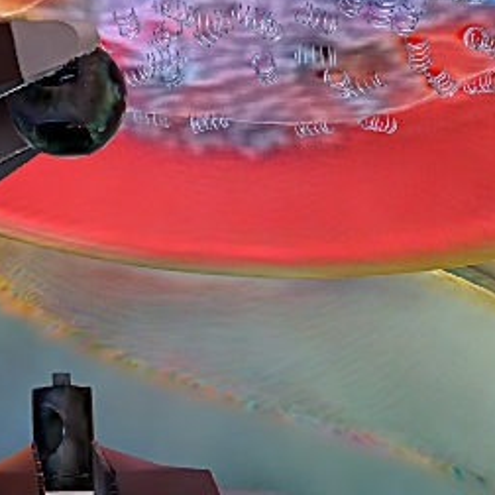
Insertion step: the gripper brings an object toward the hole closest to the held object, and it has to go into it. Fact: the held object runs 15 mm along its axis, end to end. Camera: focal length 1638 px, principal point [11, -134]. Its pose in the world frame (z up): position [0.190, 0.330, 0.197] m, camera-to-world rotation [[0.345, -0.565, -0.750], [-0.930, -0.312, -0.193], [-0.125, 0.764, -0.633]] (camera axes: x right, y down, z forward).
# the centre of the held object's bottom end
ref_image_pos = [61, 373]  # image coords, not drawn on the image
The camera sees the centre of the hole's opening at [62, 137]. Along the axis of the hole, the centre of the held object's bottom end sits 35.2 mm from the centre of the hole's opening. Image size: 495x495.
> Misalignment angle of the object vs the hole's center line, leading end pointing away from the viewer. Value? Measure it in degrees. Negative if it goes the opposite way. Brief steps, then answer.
If it were straight, the object would be seen about 68° from end-on
It's seen about 82° from end-on
Its rear end leans 82 - 68 = 14° away from the viewer, so its leading end points toward the viewer
Final answer: -14
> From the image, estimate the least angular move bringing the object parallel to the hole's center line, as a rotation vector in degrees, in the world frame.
[-13, 11, 0]
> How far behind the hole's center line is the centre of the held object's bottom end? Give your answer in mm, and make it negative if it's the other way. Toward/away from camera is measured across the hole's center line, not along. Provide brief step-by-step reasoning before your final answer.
Leading end at [61, 373], hole at [62, 137]
Gap along the axis ≈ 35.2 mm
Pushed straight in, it lands at [86, 147]
Its miss has a component of 7.1 px away from the viewer
Scale that way ≈ 3.41 px/mm
Offset = 7.1 / 3.41 = 2.1 mm
Final answer: 2.1
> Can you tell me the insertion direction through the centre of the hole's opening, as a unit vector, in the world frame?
[0.00, 0.00, -1.00]
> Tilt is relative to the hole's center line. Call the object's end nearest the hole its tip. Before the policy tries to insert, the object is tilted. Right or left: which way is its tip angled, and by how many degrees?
Left, 9 degrees
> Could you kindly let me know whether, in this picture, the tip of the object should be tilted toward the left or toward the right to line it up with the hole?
The tip should be tilted toward the right.
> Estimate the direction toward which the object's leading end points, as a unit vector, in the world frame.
[0.18, 0.22, -0.96]
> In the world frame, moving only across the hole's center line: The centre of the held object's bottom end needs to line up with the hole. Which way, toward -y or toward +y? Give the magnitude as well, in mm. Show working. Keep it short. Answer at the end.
Move to the right ≈ -3.6 mm, along [0.32, -0.95, 0.00]
Move away from the viewer ≈ -2.1 mm, along [-0.95, -0.32, 0.00]
y: -3.6 × -0.95 + -2.1 × -0.32 = 4.1 mm
Final answer: +y, 4.1 mm
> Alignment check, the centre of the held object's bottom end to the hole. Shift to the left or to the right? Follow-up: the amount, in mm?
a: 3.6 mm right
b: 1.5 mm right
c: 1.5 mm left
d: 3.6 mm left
d
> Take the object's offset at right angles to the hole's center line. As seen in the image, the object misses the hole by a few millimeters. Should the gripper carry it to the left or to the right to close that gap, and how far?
To the left, 3.6 mm
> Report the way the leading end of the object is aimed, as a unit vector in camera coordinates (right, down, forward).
[-0.03, -0.90, 0.43]
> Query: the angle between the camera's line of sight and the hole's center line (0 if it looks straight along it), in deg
60°
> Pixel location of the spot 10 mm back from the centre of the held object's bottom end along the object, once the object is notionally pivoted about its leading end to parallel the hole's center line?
[53, 446]
